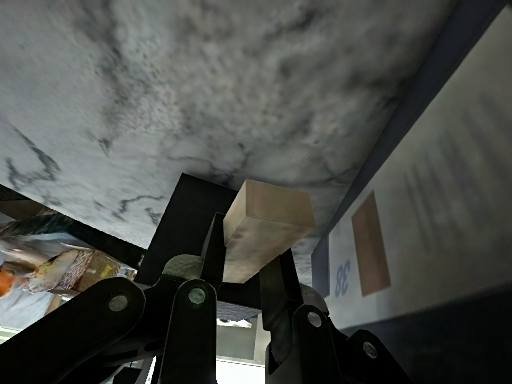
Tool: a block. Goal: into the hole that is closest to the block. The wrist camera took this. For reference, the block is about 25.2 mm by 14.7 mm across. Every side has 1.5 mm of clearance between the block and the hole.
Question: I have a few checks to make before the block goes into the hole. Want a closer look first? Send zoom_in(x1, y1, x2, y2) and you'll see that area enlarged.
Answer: zoom_in(160, 170, 320, 330)
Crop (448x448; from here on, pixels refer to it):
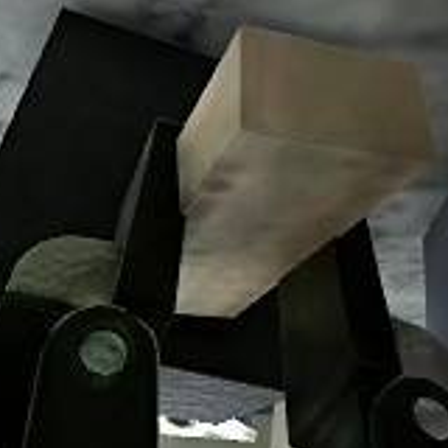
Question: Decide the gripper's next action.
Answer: Turn the block 9° clockwise, as seen from its back end. Then guide it straight in.
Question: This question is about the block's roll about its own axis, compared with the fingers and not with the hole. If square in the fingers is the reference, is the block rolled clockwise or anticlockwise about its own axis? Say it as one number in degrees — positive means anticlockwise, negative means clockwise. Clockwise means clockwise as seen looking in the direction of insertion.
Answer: 8
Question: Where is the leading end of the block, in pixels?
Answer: [177, 277]
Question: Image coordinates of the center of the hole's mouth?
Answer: [171, 286]
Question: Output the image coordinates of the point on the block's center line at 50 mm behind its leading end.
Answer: [263, 179]
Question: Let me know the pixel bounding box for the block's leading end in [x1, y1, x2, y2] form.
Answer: [113, 237, 234, 318]
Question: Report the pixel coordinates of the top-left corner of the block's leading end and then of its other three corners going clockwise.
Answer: [121, 237], [234, 249], [234, 318], [113, 309]
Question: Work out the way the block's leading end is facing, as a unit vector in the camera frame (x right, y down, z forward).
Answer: [-0.37, 0.56, 0.74]
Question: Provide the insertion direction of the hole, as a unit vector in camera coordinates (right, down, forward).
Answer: [-0.37, 0.55, 0.75]
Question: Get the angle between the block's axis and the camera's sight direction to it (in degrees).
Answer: 22°
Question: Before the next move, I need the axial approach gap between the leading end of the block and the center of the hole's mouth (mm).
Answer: 5 mm
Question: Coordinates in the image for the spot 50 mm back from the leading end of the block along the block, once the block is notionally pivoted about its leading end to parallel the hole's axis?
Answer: [264, 180]
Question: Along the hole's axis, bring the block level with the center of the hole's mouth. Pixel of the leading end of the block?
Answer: [171, 284]
